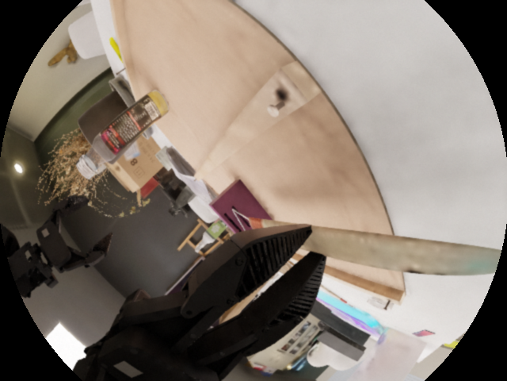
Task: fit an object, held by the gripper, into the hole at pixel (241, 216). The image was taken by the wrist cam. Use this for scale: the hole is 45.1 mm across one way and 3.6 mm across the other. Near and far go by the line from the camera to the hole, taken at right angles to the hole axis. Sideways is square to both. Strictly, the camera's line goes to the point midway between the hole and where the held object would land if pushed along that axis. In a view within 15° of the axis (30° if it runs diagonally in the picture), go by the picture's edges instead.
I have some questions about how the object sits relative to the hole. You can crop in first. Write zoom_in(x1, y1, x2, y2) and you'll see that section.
zoom_in(200, 170, 300, 270)
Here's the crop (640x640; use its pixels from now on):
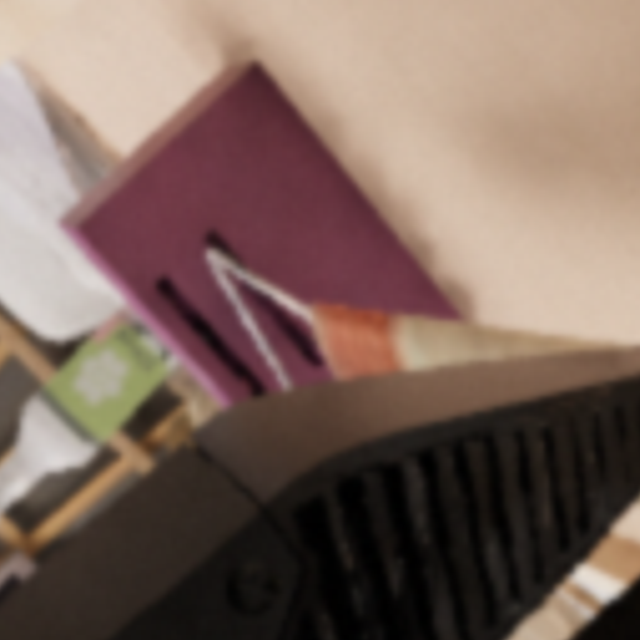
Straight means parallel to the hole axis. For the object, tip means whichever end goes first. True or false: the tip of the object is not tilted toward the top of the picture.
True
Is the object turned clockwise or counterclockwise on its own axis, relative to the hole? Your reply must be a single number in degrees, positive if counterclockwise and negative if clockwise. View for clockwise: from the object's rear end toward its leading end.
-11
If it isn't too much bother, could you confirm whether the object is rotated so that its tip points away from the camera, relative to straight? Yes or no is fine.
Yes
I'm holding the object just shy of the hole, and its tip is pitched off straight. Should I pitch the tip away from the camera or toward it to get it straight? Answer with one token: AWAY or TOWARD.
TOWARD
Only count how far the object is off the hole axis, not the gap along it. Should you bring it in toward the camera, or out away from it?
Out away from it
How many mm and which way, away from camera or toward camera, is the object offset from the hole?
3.1 mm toward the camera.
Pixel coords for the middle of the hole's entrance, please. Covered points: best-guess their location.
(265, 300)
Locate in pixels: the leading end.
(250, 325)
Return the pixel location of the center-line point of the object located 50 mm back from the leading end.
(335, 347)
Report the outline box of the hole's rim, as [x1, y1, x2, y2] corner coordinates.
[201, 227, 326, 370]
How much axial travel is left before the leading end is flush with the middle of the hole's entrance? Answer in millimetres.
Can't tell exactly from this far: roughly 0 to 20 mm. A closer look would settle it.
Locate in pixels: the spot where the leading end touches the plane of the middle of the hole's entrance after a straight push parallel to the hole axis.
(244, 323)
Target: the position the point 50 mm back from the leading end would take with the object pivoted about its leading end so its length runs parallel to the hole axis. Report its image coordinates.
(339, 361)
